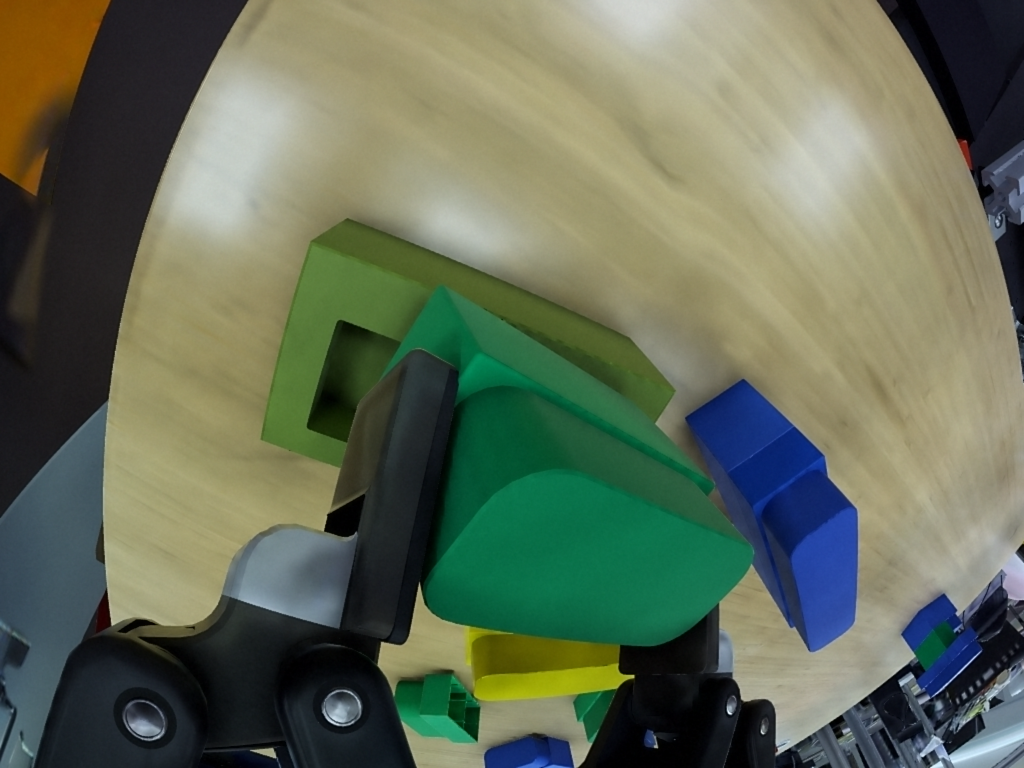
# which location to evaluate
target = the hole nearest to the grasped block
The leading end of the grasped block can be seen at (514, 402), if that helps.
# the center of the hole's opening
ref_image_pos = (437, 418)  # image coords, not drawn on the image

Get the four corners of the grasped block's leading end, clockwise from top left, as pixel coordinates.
(439, 282), (635, 403), (567, 488), (367, 399)

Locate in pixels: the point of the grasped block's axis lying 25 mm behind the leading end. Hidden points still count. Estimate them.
(550, 461)

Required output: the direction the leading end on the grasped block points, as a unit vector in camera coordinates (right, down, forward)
[-0.28, -0.44, 0.85]

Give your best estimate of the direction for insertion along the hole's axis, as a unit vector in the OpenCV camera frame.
[-0.12, -0.46, 0.88]

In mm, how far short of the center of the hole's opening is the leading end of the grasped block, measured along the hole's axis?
9 mm

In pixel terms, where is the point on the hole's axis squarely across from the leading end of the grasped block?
(436, 436)

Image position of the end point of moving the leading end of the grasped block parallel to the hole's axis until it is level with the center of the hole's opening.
(510, 385)

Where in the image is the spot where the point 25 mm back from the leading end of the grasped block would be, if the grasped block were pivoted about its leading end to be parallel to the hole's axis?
(530, 465)

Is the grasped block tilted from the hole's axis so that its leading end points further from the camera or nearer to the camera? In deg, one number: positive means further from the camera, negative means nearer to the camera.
0

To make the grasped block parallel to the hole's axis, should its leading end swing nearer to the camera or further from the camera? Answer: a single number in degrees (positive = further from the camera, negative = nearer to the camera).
0

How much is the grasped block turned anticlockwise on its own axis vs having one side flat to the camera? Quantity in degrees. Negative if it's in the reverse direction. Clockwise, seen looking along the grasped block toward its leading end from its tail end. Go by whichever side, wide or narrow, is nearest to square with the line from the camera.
+27

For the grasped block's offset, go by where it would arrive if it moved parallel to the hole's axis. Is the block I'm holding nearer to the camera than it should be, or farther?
It's nearer than it should be.

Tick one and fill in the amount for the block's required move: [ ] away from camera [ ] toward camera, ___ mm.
Away from camera, 8 mm

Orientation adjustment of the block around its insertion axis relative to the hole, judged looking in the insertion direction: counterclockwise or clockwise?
counterclockwise

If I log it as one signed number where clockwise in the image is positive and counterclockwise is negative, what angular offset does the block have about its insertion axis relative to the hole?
11°
